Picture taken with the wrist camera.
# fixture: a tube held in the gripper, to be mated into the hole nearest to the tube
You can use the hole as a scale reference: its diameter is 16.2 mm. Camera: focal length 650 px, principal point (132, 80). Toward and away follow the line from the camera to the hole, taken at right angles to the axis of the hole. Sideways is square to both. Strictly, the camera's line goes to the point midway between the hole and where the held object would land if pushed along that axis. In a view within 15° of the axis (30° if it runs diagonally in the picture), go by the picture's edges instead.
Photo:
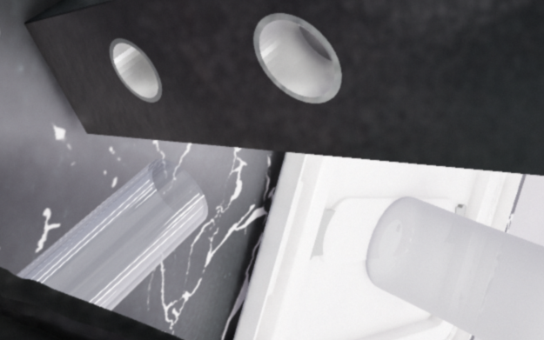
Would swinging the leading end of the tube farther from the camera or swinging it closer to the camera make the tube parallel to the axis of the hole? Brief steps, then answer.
If it were straight, the tube would be seen about 65° from end-on
It's seen about 60° from end-on
Its rear end leans 65 - 60 = 5° closer to the camera, so its leading end points farther from the camera
Final answer: Closer
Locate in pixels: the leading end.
(177, 191)
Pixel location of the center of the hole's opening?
(295, 59)
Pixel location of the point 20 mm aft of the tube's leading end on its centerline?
(85, 274)
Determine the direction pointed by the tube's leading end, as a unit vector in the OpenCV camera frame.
[0.68, -0.49, 0.55]
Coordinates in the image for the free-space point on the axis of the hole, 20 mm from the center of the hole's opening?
(223, 120)
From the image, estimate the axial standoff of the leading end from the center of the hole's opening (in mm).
34.4 mm
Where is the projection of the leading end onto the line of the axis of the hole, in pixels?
(163, 171)
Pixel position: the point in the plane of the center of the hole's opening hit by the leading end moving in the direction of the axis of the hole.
(306, 76)
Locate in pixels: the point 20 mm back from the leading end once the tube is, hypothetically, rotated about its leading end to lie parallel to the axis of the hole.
(81, 276)
